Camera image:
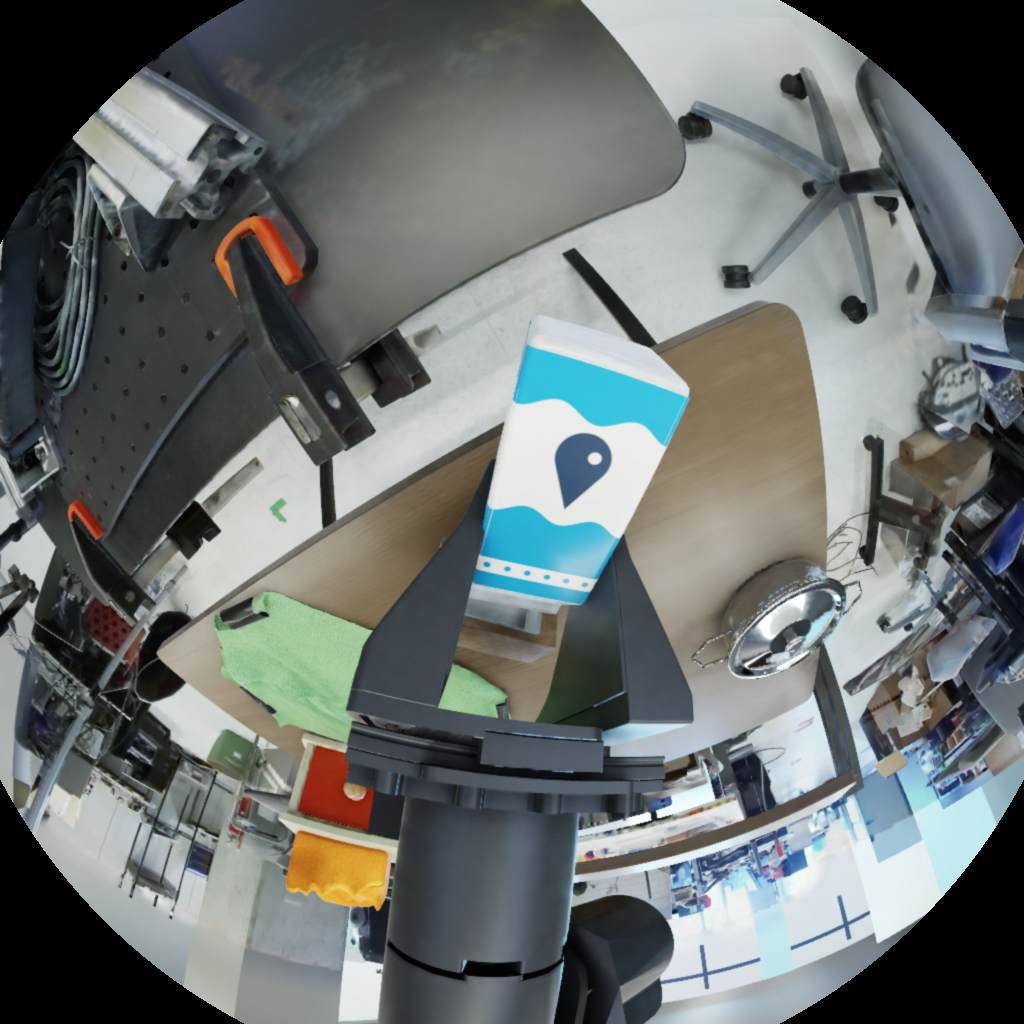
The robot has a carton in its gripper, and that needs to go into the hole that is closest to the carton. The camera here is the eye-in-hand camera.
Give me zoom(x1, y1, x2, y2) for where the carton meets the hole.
zoom(360, 210, 900, 750)
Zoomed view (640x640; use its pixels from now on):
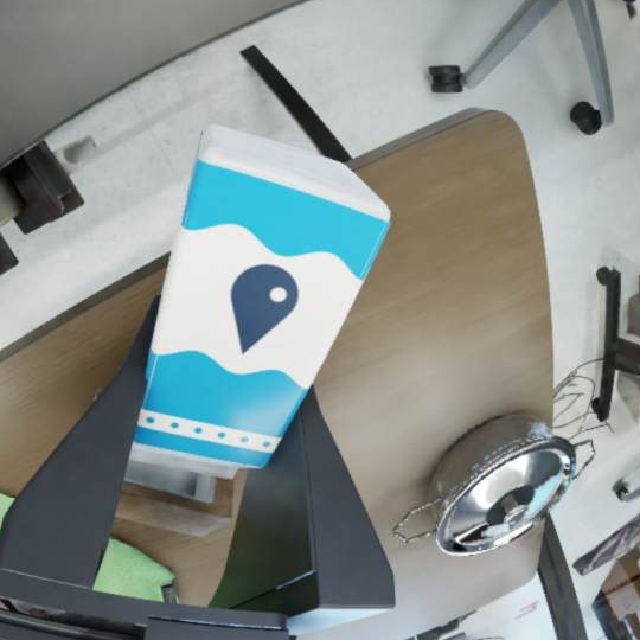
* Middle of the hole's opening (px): (162, 466)
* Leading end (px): (179, 468)
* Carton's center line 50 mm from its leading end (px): (221, 356)
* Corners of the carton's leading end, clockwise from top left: (126, 454), (231, 474), (231, 481), (125, 461)
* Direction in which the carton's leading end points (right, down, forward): [-0.23, 0.77, 0.60]
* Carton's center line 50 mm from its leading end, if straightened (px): (245, 396)
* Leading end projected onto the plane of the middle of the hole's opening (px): (166, 482)

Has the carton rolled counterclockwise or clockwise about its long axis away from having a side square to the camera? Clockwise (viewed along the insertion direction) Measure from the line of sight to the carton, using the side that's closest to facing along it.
Counterclockwise

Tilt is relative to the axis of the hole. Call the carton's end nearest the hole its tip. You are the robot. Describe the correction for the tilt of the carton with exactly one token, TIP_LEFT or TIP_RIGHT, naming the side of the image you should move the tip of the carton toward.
TIP_LEFT

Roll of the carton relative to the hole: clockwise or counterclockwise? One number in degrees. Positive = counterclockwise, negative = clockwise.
0

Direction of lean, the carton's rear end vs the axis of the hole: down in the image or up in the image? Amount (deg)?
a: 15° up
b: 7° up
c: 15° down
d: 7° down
a

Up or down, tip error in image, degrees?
Down 15°

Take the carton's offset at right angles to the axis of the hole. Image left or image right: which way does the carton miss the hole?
Image right

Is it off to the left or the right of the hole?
right

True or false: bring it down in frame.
False
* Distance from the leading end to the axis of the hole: 0.006 m
